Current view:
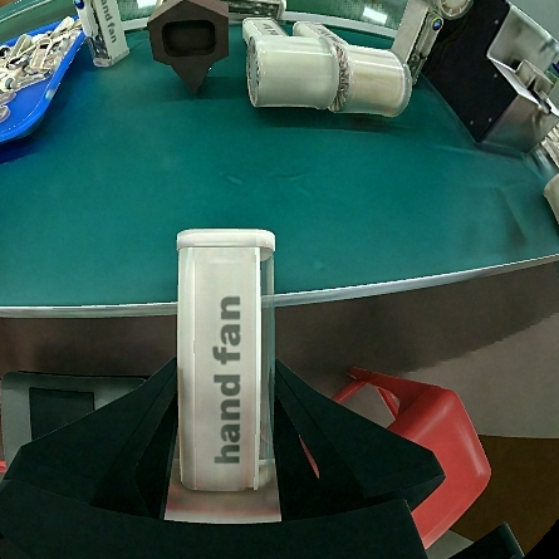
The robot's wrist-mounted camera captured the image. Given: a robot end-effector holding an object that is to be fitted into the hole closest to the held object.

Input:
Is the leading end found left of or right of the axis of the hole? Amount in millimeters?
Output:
right, 27 mm
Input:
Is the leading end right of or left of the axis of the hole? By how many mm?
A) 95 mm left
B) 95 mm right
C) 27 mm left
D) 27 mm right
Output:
D
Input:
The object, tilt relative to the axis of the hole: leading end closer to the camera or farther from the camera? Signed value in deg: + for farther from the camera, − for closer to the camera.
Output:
-12
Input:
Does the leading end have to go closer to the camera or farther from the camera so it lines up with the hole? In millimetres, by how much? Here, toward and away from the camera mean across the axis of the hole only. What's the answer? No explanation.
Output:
closer, 11 mm
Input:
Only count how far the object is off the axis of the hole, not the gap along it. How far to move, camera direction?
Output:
11 mm toward the camera.
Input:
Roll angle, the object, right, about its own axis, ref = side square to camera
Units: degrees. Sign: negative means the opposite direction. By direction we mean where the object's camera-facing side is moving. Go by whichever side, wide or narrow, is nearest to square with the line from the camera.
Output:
0
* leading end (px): [225, 239]
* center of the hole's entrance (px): [188, 38]
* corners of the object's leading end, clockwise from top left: [174, 228], [277, 228], [266, 247], [184, 247]
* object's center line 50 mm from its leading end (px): [225, 364]
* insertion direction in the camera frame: [0.00, -0.92, 0.40]
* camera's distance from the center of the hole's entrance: 23.1 cm
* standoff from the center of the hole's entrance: 156 mm
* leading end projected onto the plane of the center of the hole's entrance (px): [224, 53]
